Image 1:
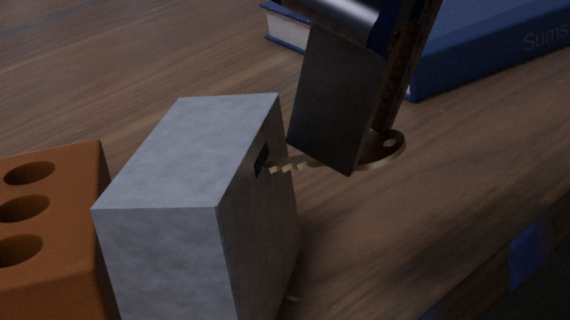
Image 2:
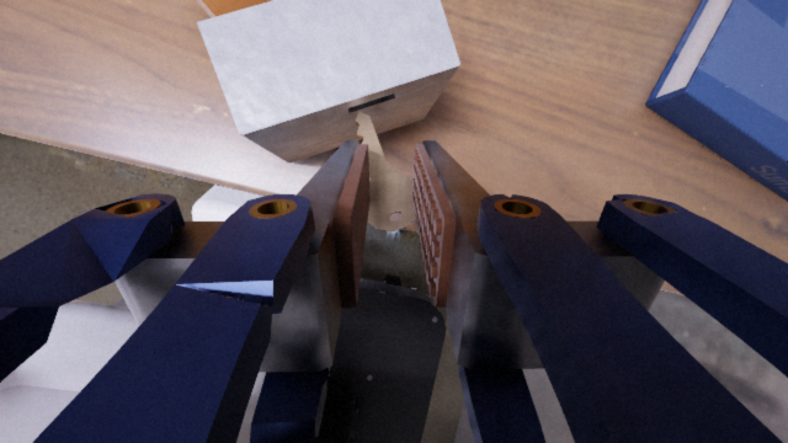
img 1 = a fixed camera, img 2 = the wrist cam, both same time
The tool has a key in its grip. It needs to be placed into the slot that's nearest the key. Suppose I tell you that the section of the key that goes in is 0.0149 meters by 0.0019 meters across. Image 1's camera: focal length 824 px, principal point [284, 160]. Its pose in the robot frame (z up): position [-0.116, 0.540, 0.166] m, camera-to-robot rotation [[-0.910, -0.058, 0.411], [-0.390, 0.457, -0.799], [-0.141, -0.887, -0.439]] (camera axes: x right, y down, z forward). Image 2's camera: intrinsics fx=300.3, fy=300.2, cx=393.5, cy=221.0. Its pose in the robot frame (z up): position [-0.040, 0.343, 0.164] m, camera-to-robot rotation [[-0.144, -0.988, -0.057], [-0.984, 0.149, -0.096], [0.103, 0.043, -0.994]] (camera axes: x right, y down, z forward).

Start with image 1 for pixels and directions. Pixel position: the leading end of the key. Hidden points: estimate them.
[262, 168]

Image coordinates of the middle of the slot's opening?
[261, 159]

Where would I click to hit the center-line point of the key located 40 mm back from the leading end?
[387, 146]

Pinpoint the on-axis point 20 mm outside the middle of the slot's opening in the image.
[323, 157]

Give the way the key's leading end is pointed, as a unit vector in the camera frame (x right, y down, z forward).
[-0.93, 0.17, 0.34]

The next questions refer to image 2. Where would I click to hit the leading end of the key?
[359, 112]

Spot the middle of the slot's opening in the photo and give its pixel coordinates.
[372, 103]

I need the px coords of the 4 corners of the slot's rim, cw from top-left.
[348, 108], [396, 92], [395, 98], [349, 113]

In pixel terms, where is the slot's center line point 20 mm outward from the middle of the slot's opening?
[390, 155]

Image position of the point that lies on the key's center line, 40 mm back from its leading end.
[395, 214]

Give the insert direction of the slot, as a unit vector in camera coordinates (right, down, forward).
[-0.33, -0.94, -0.07]

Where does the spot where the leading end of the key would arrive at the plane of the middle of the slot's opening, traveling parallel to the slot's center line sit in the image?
[358, 108]

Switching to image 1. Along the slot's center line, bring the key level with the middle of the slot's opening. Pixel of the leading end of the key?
[257, 168]

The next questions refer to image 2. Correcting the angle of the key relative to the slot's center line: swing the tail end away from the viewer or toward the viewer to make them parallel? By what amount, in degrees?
Away, 10°

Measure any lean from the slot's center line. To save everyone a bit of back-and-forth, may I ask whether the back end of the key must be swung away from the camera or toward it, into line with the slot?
Away

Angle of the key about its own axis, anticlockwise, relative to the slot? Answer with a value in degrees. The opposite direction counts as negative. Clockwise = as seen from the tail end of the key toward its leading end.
1

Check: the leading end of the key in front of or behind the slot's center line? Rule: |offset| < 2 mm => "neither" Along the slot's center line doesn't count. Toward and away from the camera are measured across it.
neither

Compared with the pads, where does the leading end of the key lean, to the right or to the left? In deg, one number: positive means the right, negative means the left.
-19

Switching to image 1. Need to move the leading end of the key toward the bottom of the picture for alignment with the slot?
No

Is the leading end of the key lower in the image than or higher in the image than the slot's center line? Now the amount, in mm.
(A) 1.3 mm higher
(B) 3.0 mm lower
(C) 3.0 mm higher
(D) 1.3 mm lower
B
